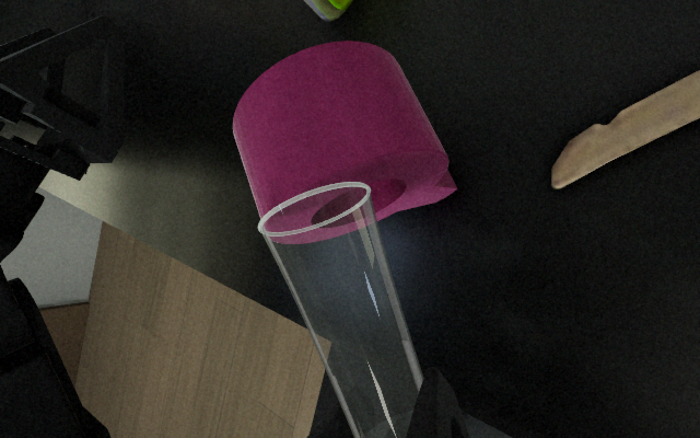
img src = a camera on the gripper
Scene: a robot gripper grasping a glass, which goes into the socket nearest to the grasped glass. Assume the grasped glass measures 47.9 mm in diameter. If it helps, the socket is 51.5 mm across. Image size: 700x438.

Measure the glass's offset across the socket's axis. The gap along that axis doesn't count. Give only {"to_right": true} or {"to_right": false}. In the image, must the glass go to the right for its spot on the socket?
{"to_right": true}
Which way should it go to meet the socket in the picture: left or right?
Right
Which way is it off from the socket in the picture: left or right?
Left
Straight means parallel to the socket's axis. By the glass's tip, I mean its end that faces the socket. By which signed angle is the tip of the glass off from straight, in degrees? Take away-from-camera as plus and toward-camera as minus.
-3°
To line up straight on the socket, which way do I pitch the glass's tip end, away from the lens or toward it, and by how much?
Away from the lens, 3°
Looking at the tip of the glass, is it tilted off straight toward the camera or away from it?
Toward
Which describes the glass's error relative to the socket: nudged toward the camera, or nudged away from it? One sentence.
It's nudged toward the camera.
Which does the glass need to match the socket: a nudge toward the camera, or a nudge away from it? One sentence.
It needs a nudge away from the camera.
